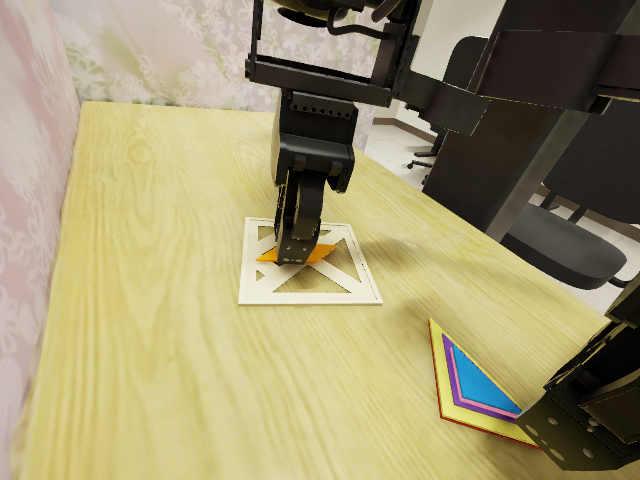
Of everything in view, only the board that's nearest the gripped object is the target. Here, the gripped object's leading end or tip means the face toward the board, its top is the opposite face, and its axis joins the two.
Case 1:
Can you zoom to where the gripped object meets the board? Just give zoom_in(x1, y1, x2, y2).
zoom_in(100, 90, 400, 390)
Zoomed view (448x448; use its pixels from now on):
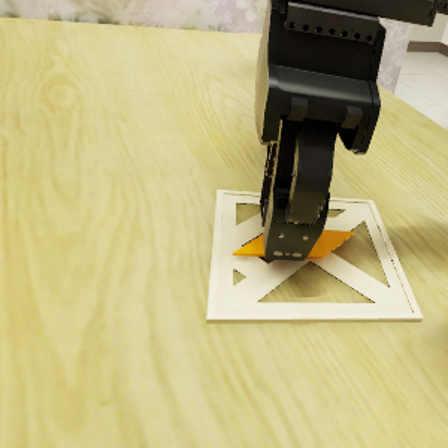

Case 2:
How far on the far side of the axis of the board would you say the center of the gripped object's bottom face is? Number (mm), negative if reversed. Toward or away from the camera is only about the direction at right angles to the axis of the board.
-0.9

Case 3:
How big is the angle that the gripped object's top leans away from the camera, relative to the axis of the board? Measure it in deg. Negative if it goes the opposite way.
0

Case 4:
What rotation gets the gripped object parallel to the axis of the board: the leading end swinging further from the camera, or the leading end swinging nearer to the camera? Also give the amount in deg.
0°

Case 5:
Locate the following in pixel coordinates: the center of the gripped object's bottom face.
[298, 243]

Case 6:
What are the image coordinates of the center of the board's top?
[307, 248]

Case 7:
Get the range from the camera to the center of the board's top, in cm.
30.1 cm

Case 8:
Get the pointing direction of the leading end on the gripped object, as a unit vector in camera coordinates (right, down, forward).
[-0.19, 0.78, 0.59]

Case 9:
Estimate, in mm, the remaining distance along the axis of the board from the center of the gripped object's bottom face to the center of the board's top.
3.0 mm

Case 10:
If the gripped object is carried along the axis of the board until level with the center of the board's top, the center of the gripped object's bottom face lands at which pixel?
[297, 246]
